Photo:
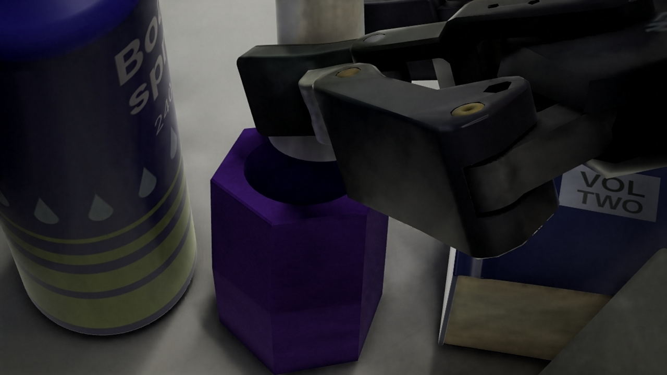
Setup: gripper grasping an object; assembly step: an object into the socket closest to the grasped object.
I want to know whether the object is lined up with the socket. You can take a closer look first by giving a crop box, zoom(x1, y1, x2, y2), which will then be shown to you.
zoom(140, 0, 500, 360)
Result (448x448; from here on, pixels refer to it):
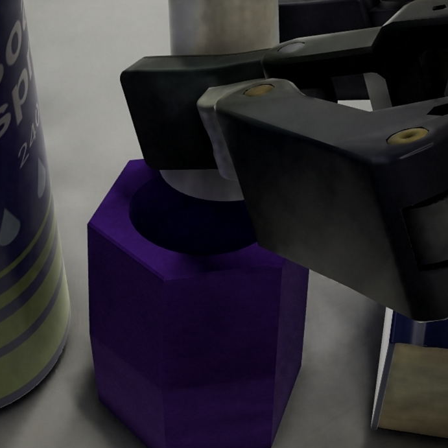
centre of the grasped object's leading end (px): [228, 164]
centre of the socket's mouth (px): [202, 210]
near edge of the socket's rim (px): [200, 255]
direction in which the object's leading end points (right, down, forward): [0.03, 0.82, 0.57]
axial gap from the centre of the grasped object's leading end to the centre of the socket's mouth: 6 mm
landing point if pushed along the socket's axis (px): [227, 189]
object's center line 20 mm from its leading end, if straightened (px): [231, 82]
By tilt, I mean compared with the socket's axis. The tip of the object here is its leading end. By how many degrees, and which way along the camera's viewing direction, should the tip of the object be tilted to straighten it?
3° away from the camera
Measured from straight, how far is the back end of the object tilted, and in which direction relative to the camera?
3°, away from the camera
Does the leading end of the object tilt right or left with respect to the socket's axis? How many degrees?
4° right
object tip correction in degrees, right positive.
-4
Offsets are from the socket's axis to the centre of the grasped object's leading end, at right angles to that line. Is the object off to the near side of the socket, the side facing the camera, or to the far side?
far
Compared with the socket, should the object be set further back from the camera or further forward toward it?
Further forward
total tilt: 4°
